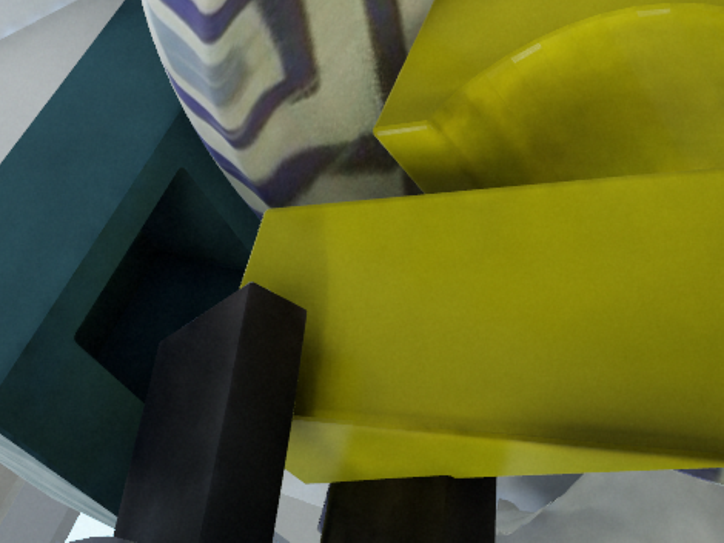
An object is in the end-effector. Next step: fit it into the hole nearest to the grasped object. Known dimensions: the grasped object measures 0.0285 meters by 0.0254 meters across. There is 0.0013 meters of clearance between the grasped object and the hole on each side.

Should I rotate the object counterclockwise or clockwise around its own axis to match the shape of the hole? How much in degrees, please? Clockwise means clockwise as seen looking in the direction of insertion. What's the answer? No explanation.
Clockwise, 4°
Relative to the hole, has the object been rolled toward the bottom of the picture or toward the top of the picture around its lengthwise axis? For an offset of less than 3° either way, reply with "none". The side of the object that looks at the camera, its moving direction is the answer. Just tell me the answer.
Down
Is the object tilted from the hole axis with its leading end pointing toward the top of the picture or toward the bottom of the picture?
Down
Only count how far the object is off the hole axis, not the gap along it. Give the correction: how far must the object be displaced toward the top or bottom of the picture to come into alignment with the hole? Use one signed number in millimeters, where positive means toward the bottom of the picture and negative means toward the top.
-3.2 mm
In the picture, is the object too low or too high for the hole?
It's too low in the picture.
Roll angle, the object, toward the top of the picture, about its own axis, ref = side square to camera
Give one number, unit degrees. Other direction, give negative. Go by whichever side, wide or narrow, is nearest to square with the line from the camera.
26
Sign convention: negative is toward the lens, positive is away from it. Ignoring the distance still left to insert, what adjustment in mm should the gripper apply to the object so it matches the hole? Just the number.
1.9
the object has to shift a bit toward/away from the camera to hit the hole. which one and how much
away, 1.9 mm
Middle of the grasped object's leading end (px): [283, 346]
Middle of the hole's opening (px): [179, 300]
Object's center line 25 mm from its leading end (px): [460, 351]
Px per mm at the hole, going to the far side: 4.4
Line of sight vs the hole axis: 48°
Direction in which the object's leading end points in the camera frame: [-0.79, 0.10, 0.60]
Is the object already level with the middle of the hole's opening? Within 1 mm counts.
No
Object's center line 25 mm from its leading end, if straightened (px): [456, 388]
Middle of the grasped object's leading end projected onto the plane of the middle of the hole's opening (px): [165, 318]
